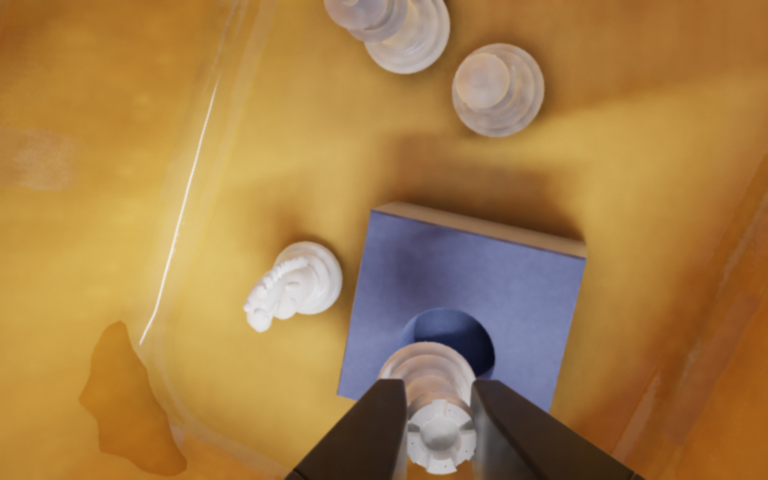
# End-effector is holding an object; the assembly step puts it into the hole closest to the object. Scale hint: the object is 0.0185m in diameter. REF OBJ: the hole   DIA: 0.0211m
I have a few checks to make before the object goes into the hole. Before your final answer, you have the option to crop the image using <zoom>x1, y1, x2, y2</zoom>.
<zoom>310, 250, 540, 480</zoom>
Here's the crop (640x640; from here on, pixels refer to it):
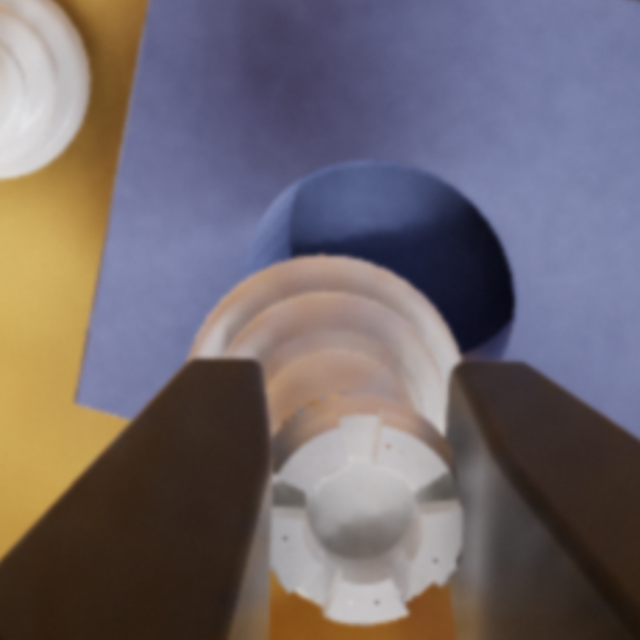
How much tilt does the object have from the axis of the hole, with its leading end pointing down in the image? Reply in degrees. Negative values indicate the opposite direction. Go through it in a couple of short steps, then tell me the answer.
Leading end at (322, 390)
20 mm back along its center line: (349, 477)
If it were straight, that would be at (247, 509)
The difference has a component of 36.0 px up in the image
At about 16.96 px/mm, that's 36.0 / 16.96 = 2.1 mm
Its back end leans asin(2.1 / 20) = 6° that way, so its leading end points down in the image
So: 6
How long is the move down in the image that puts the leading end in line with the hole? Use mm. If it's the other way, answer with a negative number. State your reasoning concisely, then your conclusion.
Leading end at (322, 390), hole at (376, 294)
Gap along the axis ≈ 21.1 mm
Pushed straight in, it lands at (380, 298)
Its miss has a component of 3.6 px down in the image
Scale that way ≈ 12.63 px/mm
Offset = 3.6 / 12.63 = 0.3 mm
So: -0.3
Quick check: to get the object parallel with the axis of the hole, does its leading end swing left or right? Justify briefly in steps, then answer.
Leading end at (322, 390)
20 mm back along its center line: (349, 477)
If it were straight, that would be at (247, 509)
The difference has a component of 98.7 px right
At about 17.44 px/mm, that's 98.7 / 17.44 = 5.7 mm
Its back end leans asin(5.7 / 20) = 17° that way, so its leading end points left
So: right
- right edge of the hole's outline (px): (515, 305)
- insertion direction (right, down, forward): [0.27, -0.13, 0.95]
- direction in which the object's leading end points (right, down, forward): [-0.02, -0.03, 1.00]
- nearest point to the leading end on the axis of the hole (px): (317, 386)
